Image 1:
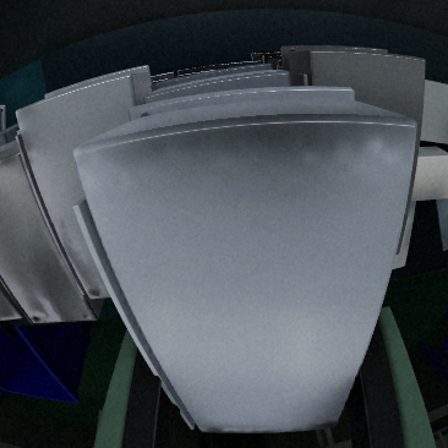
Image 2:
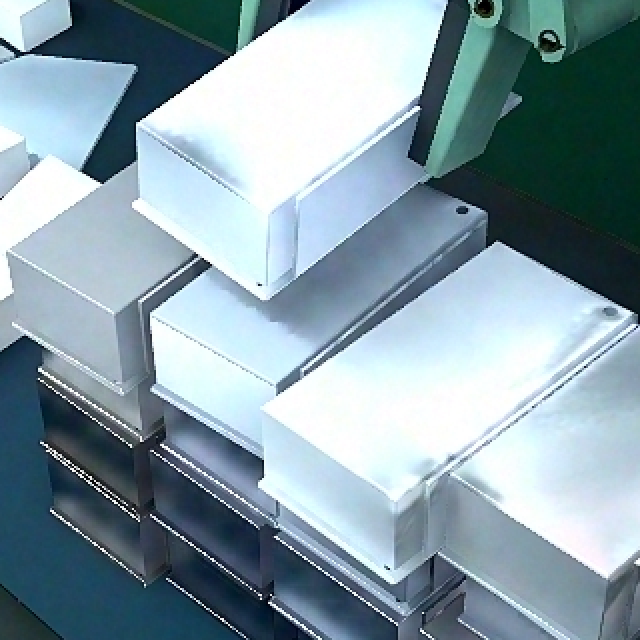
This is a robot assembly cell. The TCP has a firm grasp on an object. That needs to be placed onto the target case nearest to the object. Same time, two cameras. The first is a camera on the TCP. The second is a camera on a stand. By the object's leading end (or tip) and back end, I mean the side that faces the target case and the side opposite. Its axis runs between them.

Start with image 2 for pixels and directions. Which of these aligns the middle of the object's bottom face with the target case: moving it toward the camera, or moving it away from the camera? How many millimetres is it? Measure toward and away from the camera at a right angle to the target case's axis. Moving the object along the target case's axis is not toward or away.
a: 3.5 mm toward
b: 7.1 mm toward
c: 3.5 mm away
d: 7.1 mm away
b

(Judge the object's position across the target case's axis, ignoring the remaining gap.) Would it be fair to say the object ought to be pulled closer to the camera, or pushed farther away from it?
pulled

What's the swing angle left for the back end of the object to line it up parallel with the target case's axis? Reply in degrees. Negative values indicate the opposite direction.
3

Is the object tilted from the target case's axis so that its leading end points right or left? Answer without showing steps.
Left

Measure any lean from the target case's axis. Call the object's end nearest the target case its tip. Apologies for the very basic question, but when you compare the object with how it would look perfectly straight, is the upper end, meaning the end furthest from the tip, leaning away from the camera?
No
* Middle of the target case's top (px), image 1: (233, 208)
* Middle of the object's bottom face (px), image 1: (255, 280)
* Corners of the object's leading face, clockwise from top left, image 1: (128, 107), (353, 87), (323, 370), (205, 374)
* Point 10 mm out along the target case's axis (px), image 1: (235, 220)
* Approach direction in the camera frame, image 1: [-0.12, -0.62, 0.78]
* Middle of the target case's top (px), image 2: (324, 262)
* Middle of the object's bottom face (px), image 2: (328, 152)
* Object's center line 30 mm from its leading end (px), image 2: (334, 75)
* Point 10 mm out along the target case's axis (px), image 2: (323, 236)
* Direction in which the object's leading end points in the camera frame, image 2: [0.12, 0.61, 0.78]
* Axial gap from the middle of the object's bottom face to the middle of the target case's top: 36.4 mm
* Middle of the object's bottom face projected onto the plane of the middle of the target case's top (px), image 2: (329, 247)
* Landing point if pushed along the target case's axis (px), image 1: (243, 220)

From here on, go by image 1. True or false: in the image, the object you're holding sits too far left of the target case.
False
